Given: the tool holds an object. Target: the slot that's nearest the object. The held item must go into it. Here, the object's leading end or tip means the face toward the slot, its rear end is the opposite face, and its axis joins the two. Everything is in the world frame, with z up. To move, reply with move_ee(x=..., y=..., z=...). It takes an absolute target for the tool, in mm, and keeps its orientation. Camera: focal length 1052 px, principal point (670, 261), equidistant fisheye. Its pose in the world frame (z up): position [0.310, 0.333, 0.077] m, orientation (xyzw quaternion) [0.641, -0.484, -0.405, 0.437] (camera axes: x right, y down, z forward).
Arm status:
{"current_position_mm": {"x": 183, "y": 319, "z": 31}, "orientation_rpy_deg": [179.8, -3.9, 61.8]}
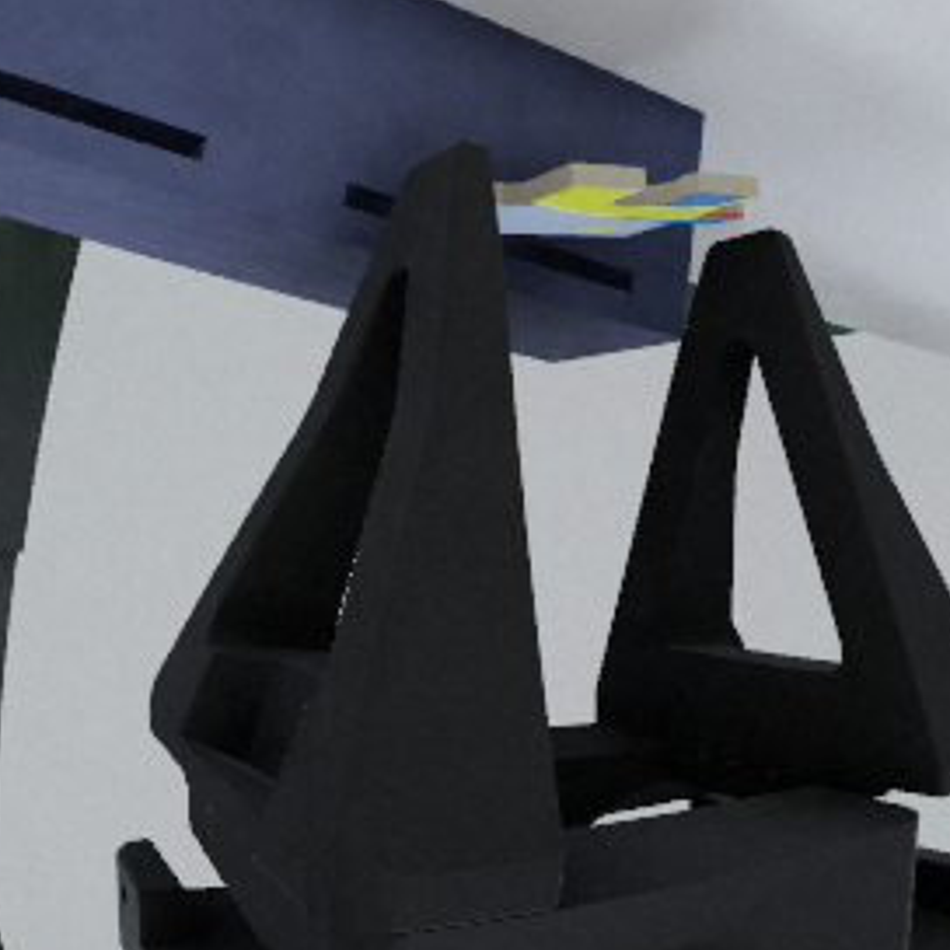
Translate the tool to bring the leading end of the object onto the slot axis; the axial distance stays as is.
move_ee(x=184, y=322, z=33)
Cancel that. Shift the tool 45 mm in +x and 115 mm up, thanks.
move_ee(x=228, y=319, z=146)
